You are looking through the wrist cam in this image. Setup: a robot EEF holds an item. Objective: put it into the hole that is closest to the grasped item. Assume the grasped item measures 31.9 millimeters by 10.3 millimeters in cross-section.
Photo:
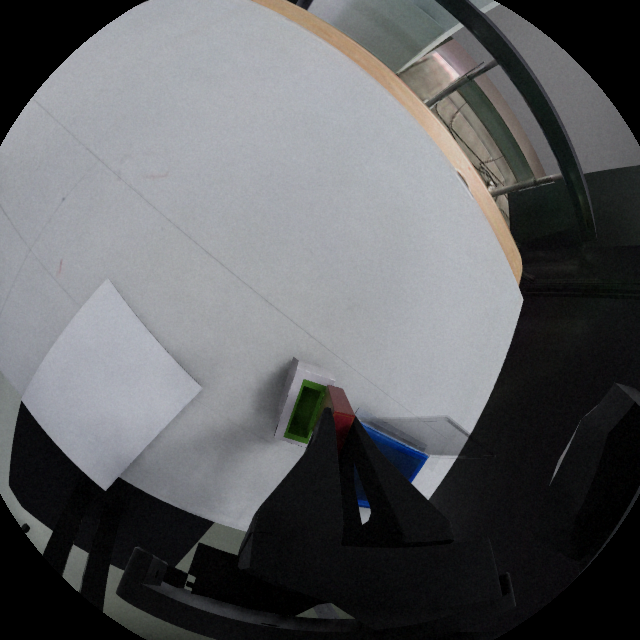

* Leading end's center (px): (327, 408)
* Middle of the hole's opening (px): (305, 413)
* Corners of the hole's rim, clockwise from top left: (303, 385), (324, 392), (307, 438), (287, 432)
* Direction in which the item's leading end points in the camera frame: [-0.05, -0.04, 1.00]
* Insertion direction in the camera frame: [-0.04, -0.02, 1.00]
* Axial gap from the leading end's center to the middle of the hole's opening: 4.7 mm
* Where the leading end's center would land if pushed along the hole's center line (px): (326, 406)
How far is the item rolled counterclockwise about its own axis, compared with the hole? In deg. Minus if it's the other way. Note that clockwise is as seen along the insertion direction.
2
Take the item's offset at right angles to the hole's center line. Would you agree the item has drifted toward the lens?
Yes
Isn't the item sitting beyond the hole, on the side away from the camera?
No
